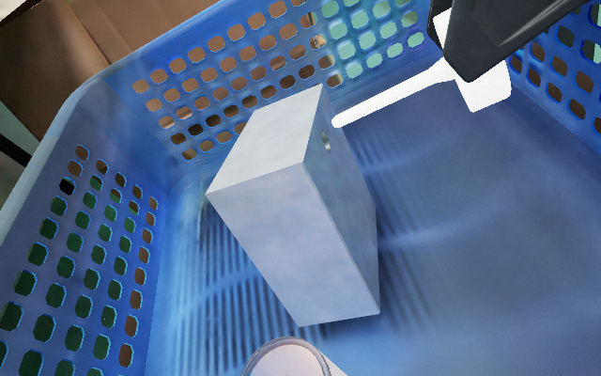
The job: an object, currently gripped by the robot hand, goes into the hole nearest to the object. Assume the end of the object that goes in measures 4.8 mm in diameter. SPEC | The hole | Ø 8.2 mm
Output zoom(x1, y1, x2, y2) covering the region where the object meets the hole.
zoom(310, 70, 430, 190)
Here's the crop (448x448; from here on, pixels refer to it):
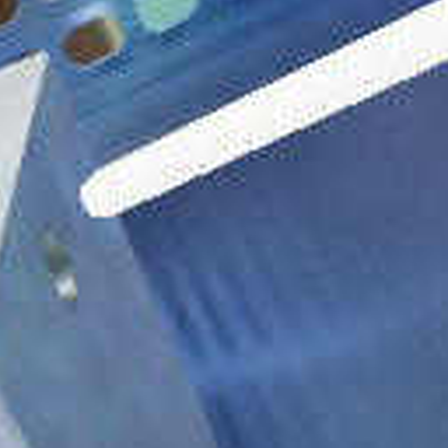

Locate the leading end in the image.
(88, 201)

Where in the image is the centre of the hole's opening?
(60, 269)

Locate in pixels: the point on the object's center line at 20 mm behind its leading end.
(270, 113)

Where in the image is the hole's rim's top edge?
(47, 231)

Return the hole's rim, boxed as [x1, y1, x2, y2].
[44, 231, 75, 306]

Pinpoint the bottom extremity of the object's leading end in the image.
(96, 220)

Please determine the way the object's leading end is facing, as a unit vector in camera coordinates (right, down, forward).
[-0.84, 0.36, 0.40]

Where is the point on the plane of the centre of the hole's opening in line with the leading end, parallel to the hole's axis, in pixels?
(42, 218)

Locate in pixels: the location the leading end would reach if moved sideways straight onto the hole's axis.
(105, 253)

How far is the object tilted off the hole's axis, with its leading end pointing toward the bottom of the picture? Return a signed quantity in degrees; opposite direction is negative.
5.7

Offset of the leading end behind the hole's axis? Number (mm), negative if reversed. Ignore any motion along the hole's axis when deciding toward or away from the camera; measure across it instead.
0
